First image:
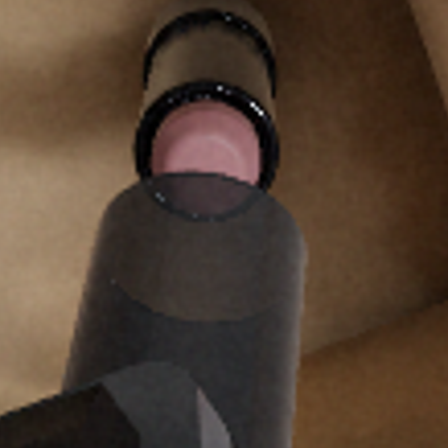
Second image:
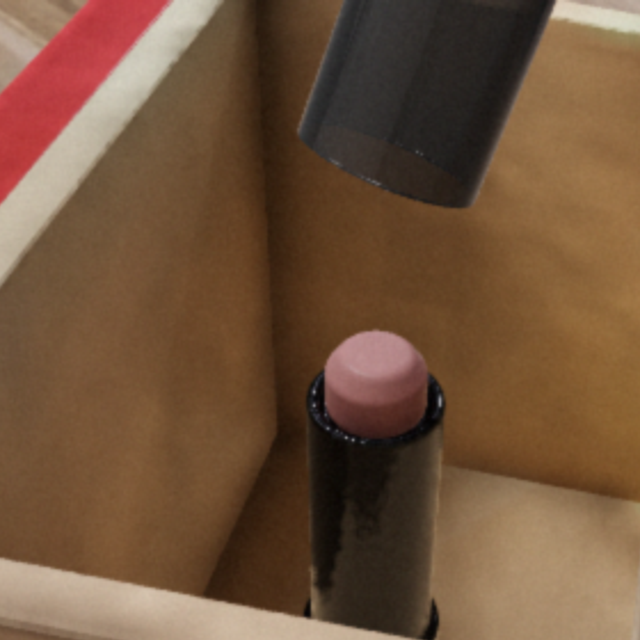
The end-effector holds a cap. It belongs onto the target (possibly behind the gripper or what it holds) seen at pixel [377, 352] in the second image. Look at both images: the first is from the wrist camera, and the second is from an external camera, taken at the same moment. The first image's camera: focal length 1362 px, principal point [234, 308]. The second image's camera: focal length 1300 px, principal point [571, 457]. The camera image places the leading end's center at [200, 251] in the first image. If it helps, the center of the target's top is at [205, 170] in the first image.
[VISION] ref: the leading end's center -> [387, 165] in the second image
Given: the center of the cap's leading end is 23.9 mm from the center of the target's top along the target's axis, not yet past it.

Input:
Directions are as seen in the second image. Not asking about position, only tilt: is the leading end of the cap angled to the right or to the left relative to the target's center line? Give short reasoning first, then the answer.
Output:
Leading end at [387, 165]
10 mm back along its center line: [424, 70]
If it were straight, that would be at [391, 73]
The difference has a component of 32.6 px to the right
At about 10.63 px/mm, that's 32.6 / 10.63 = 3.1 mm
Its back end leans asin(3.1 / 10) = 18° that way, so its leading end points to the left
Final answer: left
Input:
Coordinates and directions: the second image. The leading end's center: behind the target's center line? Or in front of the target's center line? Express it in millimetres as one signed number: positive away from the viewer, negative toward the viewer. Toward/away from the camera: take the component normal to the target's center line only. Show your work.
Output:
The second image: leading end at [387, 165], target at [377, 352]
The first image: leading end at [200, 251], target at [205, 170]
Let g be the gap along the axis, d the offset away from the second image's camera, and s the offset to the right in the second image
s ≈ 0.3 mm
In the second image it looks 18.5 mm out along the axis: 0.76 g + 0.65 d = 18.5
In the first image it looks 0.1 mm across the axis (right is positive): 0.63 d - 0.78 s = 0.1
Solving: g = 23.9 mm, d = 0.5 mm
Final answer: 0.5
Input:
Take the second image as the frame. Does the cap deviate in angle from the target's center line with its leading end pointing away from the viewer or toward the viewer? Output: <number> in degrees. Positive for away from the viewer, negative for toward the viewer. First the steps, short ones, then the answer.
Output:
If it were straight, the cap would be seen about 58° from end-on
It's seen about 76° from end-on
Its back end leans 76 - 58 = 18° away from the viewer, so its leading end points toward the viewer
Final answer: -18
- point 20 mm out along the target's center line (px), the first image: [200, 231]
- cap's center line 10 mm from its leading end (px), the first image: [188, 334]
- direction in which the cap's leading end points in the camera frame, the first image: [0.09, -0.71, 0.69]
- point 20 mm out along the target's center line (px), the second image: [383, 201]
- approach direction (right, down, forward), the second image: [-0.13, 0.71, 0.69]
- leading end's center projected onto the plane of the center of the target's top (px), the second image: [380, 349]
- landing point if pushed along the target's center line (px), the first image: [205, 176]
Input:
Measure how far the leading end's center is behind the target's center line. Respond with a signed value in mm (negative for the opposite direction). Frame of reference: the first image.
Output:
0.6
